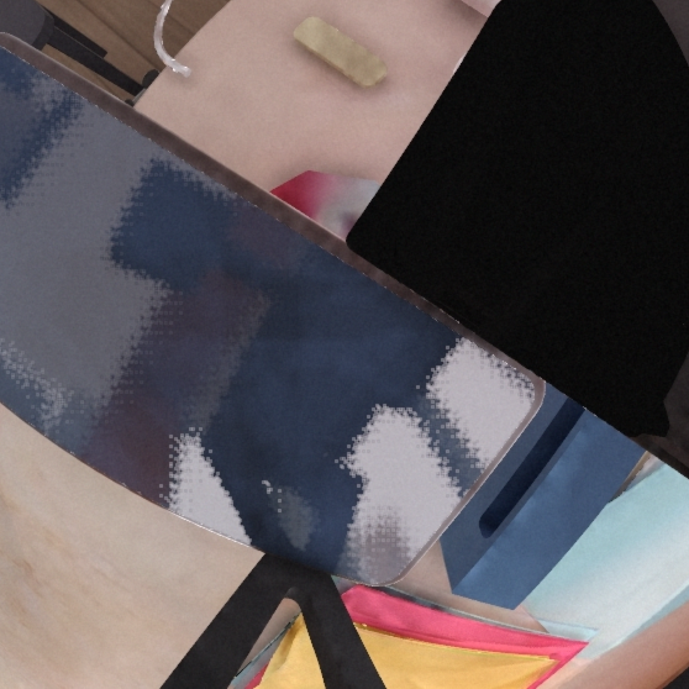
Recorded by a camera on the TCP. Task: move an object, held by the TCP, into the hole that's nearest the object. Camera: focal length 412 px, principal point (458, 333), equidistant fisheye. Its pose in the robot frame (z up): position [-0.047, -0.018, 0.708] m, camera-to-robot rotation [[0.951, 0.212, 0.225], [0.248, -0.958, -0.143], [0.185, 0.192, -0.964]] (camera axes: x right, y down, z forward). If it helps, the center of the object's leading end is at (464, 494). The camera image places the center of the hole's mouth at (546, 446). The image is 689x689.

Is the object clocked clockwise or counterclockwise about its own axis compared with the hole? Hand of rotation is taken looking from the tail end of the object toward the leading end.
clockwise
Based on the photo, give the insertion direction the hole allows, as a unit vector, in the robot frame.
[0.95, -0.33, 0.00]
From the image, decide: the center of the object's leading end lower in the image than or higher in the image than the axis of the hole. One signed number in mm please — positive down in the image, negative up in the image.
+24
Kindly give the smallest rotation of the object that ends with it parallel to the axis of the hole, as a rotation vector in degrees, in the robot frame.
[-3, -9, 1]
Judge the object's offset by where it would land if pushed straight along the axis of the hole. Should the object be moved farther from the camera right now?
Yes
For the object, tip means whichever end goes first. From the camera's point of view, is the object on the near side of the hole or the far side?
The near side.
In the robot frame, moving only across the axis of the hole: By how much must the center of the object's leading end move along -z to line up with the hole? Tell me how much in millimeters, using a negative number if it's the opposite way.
+26
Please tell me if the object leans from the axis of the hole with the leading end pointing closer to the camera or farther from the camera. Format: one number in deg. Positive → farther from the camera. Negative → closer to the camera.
+8.8
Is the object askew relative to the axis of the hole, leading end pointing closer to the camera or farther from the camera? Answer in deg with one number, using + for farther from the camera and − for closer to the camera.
+8.8
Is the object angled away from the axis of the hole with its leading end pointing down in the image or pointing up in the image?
up
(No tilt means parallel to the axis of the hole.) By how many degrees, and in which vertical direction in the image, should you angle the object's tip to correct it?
2.1° down
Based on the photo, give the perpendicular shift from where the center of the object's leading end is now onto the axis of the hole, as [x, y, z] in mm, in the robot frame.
[5.5, 15.8, -26.3]
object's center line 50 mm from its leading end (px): (288, 417)
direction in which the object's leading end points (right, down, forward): [0.77, 0.49, 0.41]
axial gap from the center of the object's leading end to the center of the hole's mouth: 30 mm
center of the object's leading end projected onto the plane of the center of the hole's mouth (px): (545, 528)
